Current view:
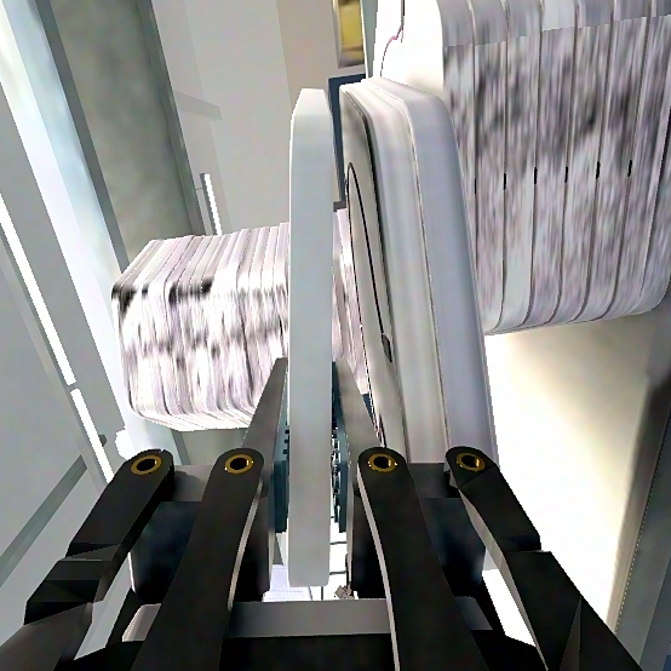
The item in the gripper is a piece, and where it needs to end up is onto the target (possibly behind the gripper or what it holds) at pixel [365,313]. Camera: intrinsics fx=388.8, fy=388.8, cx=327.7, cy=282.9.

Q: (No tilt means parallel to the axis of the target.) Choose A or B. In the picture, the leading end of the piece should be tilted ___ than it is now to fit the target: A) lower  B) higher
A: B
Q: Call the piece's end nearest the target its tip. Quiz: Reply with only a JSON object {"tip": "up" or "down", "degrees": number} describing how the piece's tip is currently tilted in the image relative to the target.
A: {"tip": "down", "degrees": 7}
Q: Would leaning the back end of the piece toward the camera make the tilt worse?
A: Yes
